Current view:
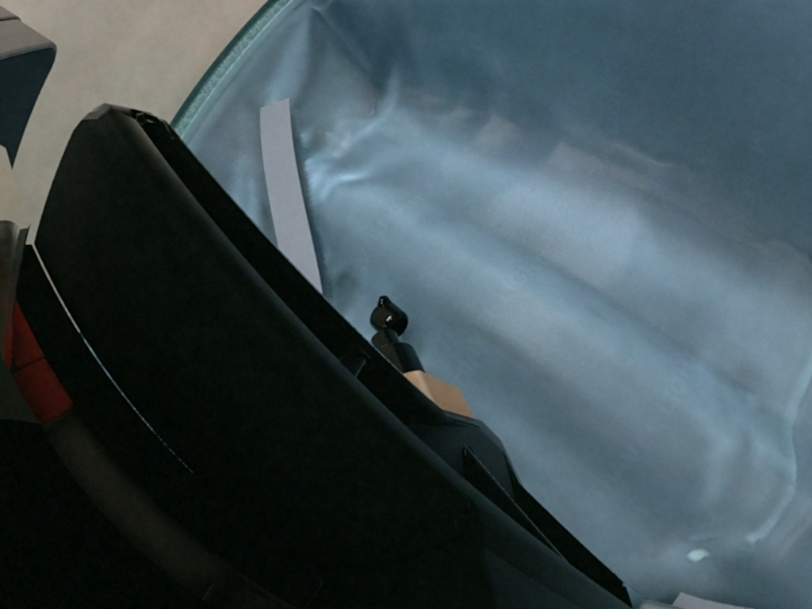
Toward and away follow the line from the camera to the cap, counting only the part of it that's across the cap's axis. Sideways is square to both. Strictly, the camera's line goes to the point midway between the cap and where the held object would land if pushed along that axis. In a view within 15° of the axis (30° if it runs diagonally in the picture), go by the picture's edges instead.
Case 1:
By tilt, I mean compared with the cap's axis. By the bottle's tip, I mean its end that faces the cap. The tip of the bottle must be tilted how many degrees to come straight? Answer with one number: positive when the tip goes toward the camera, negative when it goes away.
+9°
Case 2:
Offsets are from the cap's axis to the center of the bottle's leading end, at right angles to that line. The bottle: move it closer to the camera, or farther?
Farther
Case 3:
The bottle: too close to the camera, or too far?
Too close
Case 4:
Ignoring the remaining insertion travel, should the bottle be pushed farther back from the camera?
Yes.
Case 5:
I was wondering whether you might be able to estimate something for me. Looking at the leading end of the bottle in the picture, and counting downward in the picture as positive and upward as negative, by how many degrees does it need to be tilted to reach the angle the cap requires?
+18°
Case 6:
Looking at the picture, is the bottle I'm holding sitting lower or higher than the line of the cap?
lower
